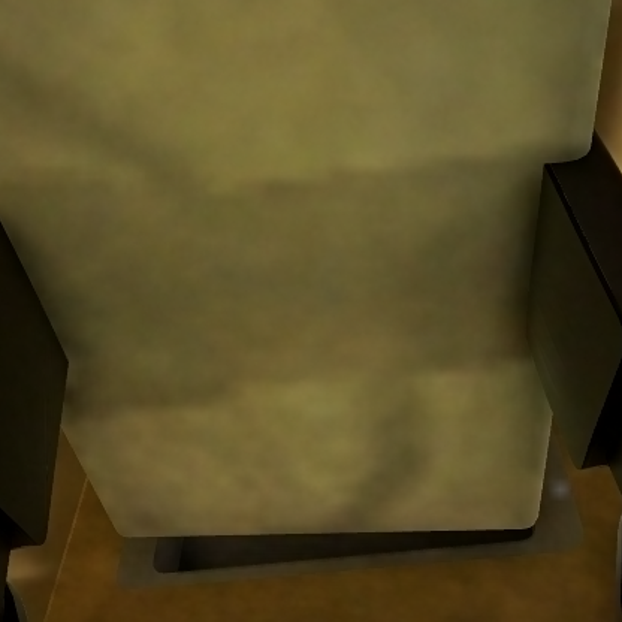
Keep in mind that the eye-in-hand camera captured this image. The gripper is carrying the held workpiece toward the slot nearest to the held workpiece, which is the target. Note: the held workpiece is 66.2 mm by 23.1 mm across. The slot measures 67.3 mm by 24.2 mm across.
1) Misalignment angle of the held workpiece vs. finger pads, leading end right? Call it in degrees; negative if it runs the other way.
-0.3
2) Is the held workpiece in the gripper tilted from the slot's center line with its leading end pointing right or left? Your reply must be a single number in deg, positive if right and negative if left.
-7.4
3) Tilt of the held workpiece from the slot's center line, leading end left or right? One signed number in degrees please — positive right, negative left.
-7.4
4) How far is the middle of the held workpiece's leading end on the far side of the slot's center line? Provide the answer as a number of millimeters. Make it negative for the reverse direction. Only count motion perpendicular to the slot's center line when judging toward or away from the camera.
-4.2
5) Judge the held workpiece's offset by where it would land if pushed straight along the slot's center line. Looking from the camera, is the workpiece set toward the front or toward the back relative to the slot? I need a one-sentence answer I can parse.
It is set toward the front.
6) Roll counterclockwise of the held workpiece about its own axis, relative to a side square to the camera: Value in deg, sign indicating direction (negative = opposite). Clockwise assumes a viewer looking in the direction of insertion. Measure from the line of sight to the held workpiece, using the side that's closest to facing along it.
-10.2
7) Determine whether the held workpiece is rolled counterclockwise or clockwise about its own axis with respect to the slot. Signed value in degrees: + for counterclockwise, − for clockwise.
-0.4
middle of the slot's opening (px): (332, 496)
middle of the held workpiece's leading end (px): (320, 478)
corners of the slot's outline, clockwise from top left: (172, 462), (510, 419), (538, 539), (150, 574)
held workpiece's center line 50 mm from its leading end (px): (275, 236)
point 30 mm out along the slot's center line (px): (288, 389)
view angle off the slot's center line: 35.2 deg
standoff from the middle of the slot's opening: 11.9 mm
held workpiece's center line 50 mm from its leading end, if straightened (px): (223, 248)
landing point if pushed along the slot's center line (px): (336, 516)
